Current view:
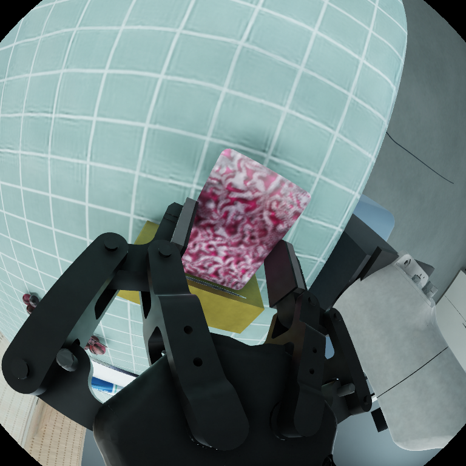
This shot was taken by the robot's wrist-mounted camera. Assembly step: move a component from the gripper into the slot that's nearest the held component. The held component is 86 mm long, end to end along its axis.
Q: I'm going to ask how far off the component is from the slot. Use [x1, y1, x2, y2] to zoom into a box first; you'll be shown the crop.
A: [130, 160, 330, 360]
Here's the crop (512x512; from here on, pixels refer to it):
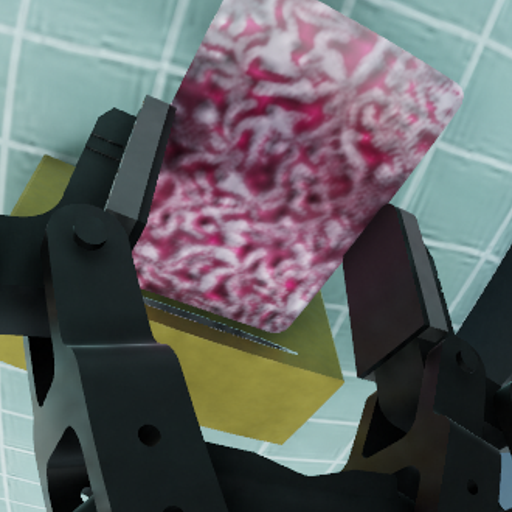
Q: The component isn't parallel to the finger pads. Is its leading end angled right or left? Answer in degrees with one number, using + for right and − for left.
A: 0
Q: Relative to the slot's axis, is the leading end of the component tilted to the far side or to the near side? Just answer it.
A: far side
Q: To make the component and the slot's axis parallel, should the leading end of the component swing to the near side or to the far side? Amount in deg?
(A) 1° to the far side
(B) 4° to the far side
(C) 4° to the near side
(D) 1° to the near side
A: C
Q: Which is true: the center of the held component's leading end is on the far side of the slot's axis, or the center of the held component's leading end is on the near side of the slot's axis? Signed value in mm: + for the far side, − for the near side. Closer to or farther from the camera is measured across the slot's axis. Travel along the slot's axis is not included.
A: 0.4
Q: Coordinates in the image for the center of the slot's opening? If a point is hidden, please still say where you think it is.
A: (198, 318)
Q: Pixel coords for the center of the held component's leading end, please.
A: (191, 306)
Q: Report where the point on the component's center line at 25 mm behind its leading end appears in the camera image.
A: (231, 243)
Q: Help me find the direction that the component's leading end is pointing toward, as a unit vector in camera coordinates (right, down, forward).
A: [-0.47, 0.75, 0.47]
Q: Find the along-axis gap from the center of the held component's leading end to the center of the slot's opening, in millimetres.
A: 2.2 mm
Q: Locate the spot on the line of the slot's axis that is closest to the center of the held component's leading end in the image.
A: (201, 313)
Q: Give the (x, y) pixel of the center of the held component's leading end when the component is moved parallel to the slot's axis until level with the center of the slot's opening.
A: (188, 311)
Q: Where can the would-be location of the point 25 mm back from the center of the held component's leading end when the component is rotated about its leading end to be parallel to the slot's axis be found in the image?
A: (233, 240)
